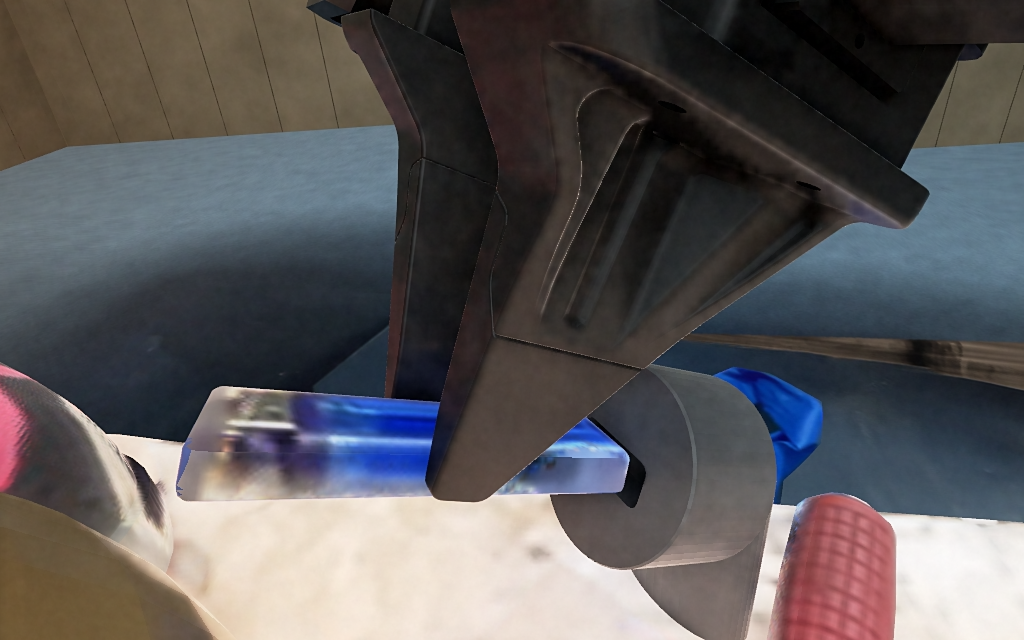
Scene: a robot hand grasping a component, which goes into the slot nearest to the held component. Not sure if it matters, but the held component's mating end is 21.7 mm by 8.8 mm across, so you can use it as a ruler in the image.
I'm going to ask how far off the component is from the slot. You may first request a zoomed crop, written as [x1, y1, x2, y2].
[260, 120, 780, 640]
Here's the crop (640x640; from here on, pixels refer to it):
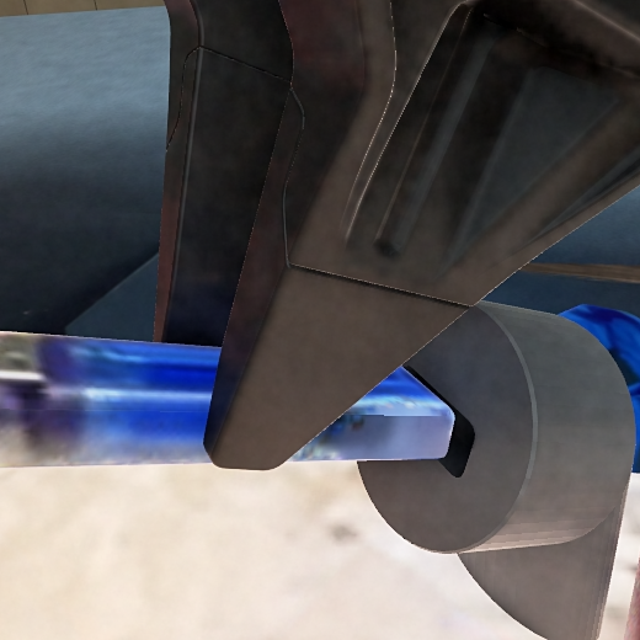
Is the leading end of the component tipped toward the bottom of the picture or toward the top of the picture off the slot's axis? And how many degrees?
1.5 deg up
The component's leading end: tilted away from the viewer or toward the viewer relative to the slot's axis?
toward
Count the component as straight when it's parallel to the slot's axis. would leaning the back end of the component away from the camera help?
no
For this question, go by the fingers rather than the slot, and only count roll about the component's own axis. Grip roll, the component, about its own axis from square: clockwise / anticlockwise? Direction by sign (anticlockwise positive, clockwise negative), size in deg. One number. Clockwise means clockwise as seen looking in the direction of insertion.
+1.8
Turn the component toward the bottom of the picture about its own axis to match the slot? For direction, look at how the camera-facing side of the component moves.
yes
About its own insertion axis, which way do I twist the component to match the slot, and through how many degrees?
Clockwise, through 4.4 degrees.
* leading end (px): [421, 406]
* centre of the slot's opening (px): [430, 418]
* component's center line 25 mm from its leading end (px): [302, 402]
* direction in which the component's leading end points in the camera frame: [0.85, 0.13, 0.51]
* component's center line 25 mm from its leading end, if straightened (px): [309, 399]
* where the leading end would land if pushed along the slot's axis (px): [430, 407]
